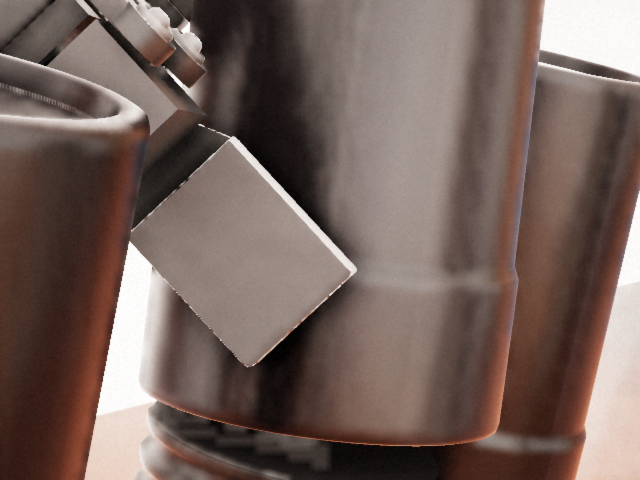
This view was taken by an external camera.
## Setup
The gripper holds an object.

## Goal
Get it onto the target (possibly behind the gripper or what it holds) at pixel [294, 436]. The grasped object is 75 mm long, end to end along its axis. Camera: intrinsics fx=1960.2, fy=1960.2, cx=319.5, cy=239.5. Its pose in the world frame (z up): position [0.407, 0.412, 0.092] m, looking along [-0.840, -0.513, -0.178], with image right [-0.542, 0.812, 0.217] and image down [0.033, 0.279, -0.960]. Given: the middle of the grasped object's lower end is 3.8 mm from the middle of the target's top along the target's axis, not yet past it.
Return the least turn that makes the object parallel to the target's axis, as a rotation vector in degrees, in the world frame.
[-7, 1, 0]

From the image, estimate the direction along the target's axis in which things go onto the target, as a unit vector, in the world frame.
[0.00, 0.00, -1.00]

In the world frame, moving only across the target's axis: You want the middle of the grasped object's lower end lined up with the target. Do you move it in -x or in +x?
+x

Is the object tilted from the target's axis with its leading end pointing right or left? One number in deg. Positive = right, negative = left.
6

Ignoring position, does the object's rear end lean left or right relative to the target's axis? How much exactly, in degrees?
left, 6 degrees

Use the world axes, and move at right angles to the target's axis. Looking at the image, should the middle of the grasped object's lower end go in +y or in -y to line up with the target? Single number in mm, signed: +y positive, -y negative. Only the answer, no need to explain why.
-0.7

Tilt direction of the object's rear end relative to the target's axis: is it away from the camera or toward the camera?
away

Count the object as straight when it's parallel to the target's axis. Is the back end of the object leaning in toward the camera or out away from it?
away

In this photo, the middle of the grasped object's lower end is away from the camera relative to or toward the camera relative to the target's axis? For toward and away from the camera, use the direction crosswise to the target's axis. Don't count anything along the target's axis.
away
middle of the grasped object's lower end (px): (318, 405)
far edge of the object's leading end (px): (325, 376)
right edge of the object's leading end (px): (497, 429)
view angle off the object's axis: 80 degrees
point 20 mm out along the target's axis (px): (331, 274)
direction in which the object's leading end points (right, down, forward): [-0.12, 0.99, 0.09]
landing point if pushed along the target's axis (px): (311, 435)
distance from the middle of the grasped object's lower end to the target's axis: 2.7 mm
